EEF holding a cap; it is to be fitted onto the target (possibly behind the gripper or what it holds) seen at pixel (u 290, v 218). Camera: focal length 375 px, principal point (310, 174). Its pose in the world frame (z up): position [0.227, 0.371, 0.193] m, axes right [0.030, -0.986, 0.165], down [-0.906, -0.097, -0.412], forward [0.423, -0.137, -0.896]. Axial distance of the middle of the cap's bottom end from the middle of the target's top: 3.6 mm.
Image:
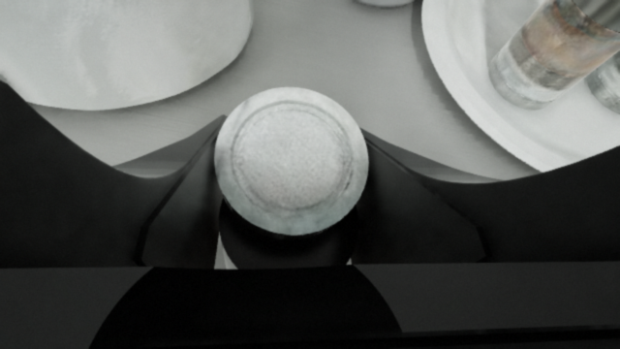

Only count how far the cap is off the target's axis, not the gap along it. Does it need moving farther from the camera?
No.
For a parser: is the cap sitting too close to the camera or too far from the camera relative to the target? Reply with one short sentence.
It is too far from the camera.
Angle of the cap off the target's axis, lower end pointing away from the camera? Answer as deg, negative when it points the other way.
+10
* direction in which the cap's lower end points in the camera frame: [-0.14, 0.25, 0.96]
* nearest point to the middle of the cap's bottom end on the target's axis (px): (292, 214)
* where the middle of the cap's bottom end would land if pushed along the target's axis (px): (287, 175)
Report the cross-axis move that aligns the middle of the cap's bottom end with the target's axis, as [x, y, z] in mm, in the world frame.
[-13.5, -1.6, 0.0]
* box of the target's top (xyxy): [218, 155, 359, 291]
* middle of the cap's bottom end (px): (289, 170)
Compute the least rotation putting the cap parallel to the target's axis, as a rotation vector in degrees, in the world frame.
[1, 10, 0]
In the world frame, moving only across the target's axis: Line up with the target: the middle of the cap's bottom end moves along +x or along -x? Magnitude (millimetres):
-x, 13.5 mm
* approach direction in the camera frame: [-0.17, 0.41, 0.90]
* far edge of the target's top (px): (309, 158)
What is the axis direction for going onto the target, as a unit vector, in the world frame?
[0.00, 0.00, -1.00]
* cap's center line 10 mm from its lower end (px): (292, 160)
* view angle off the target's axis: 19°
